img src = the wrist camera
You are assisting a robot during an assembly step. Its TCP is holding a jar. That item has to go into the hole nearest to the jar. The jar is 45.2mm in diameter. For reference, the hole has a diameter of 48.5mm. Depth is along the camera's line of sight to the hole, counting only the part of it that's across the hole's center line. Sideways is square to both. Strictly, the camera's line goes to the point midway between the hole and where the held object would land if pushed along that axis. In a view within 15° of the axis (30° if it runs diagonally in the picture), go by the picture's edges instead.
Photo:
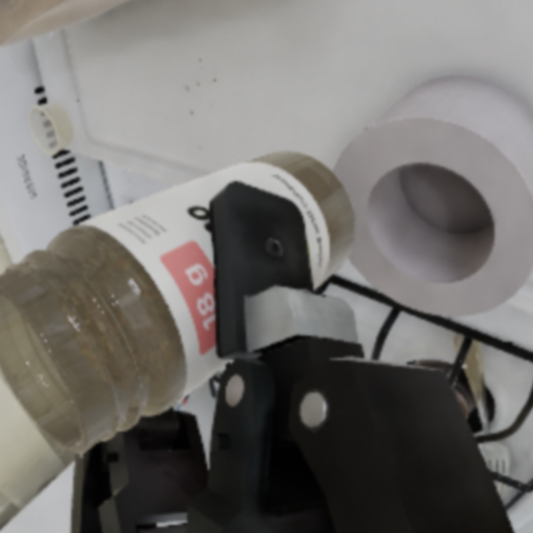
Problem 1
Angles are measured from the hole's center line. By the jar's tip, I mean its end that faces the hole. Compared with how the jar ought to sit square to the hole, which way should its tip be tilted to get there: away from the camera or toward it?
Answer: Toward it

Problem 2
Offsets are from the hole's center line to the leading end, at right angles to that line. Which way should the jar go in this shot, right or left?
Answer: It should go right.

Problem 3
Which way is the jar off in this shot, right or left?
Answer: It's off to the left.
